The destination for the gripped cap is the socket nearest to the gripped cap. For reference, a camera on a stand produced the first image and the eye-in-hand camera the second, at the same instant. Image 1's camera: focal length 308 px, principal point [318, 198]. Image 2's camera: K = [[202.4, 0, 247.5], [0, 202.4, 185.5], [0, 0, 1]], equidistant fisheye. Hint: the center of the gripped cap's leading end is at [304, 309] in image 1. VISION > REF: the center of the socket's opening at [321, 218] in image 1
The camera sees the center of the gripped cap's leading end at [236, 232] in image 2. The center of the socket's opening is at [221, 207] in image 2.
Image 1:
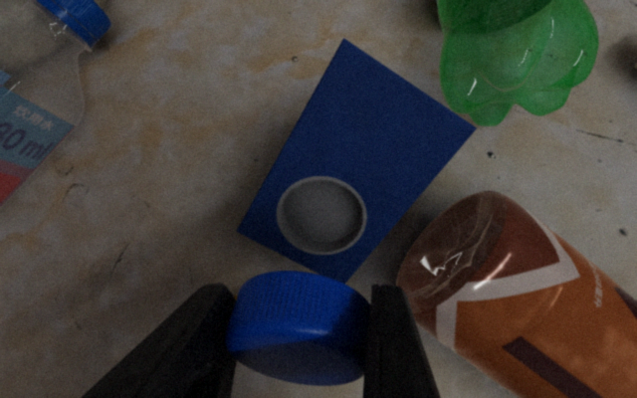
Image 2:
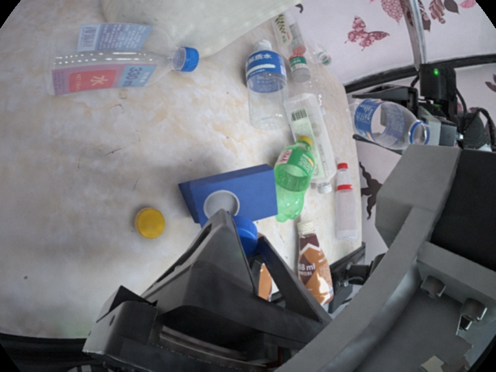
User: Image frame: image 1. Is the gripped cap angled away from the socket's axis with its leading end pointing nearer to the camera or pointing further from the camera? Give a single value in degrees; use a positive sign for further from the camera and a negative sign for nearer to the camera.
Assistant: -17
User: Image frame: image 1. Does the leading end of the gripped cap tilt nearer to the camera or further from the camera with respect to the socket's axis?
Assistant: Nearer
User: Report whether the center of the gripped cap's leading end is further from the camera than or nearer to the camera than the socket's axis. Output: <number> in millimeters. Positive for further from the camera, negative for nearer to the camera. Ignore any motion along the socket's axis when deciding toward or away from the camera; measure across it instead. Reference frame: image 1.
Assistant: -4.4
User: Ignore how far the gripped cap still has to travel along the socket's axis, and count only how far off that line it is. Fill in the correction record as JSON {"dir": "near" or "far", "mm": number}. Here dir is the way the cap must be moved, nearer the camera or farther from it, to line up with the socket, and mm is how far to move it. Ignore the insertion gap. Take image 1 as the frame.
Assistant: {"dir": "far", "mm": 4.4}
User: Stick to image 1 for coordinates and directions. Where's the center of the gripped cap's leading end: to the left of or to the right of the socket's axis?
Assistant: Left
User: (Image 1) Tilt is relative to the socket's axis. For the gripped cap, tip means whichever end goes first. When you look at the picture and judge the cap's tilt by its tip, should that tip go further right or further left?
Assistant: The tip should go further left.
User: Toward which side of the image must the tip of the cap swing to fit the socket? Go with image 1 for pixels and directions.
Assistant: Left
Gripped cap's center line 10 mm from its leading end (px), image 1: [296, 356]
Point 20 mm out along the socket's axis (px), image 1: [317, 250]
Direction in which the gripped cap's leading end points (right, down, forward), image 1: [0.14, -0.68, 0.72]
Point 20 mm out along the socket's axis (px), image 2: [225, 217]
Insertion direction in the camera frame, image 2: [-0.26, -0.34, 0.90]
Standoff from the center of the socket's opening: 48.0 mm
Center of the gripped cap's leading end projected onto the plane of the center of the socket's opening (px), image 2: [224, 203]
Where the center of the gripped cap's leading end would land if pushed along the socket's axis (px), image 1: [319, 207]
